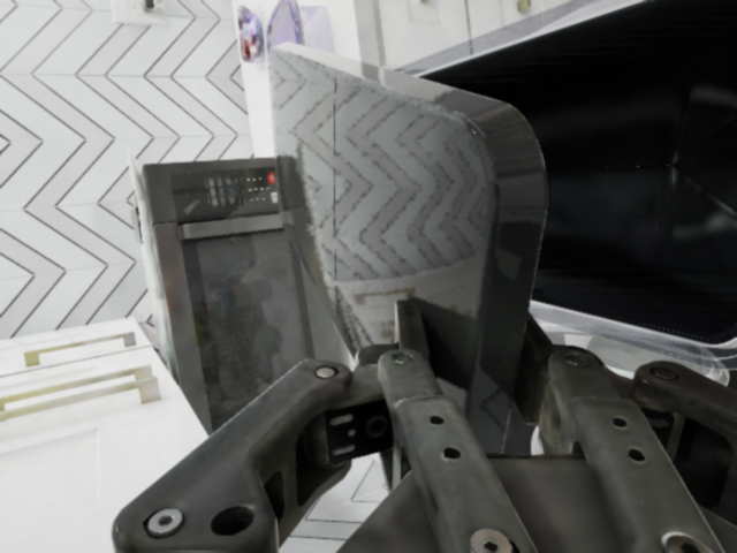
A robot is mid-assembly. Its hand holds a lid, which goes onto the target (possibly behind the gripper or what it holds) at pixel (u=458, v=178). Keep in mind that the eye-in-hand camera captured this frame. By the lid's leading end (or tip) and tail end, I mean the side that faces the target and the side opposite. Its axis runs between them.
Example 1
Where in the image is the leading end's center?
(347, 199)
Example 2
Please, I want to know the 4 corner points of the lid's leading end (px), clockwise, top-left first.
(283, 39), (566, 117), (487, 543), (293, 220)
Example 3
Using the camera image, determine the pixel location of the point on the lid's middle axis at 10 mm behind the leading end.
(328, 201)
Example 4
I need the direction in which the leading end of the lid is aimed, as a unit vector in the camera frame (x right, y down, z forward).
[0.94, -0.14, 0.30]
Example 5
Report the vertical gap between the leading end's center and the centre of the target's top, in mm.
61
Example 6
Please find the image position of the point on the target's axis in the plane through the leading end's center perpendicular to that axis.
(358, 187)
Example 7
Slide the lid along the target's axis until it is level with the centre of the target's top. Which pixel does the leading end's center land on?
(445, 189)
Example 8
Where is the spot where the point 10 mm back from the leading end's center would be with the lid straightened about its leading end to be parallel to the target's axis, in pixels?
(329, 201)
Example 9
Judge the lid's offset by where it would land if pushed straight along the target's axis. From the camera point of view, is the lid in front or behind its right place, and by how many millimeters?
Behind, 13 mm
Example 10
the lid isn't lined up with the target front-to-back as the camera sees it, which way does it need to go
forward, toward the camera
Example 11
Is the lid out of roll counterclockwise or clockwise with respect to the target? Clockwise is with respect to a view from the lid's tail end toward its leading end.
clockwise
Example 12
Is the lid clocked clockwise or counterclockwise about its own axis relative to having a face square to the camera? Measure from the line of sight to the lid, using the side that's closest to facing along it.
clockwise
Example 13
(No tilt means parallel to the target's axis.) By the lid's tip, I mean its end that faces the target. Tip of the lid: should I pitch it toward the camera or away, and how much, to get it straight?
Away, 10°
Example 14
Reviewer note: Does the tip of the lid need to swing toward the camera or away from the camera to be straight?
The tip needs to swing 10° away from the camera.
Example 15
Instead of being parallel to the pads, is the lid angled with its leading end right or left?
right
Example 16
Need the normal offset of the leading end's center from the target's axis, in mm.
14
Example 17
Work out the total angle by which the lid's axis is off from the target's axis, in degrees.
10
